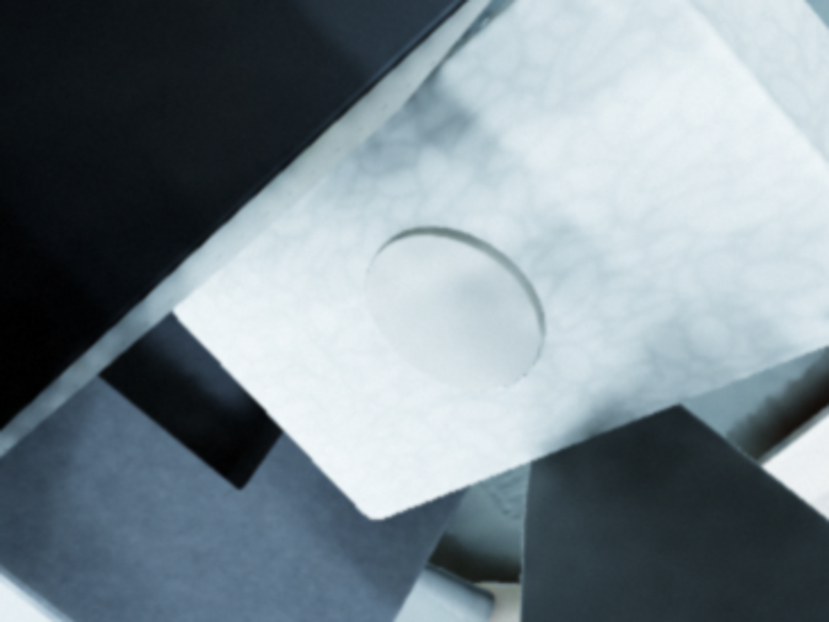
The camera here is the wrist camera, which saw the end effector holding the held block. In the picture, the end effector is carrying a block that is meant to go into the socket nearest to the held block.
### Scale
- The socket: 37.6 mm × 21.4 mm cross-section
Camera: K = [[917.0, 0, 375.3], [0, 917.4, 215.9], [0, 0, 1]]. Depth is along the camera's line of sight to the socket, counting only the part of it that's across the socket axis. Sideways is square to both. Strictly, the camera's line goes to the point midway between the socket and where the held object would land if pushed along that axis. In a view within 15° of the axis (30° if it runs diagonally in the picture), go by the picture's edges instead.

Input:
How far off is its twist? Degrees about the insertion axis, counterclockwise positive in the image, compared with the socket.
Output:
-6.5

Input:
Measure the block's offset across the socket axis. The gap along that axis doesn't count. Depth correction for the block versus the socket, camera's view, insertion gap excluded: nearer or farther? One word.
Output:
nearer

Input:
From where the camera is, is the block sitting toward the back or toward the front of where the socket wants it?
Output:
back

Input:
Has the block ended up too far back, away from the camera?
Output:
Yes

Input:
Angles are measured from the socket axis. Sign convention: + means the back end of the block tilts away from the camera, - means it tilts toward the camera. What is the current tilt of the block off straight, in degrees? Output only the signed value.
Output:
+14.8

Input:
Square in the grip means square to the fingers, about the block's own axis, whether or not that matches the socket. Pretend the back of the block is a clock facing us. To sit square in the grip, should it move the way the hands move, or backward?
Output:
It should move backward, 5.5°.

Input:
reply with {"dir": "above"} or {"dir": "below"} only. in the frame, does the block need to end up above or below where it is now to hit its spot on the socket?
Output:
{"dir": "above"}

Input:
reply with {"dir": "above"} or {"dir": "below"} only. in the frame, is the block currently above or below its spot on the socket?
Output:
{"dir": "below"}

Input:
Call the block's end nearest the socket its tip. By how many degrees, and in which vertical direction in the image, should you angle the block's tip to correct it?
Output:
2.8° up
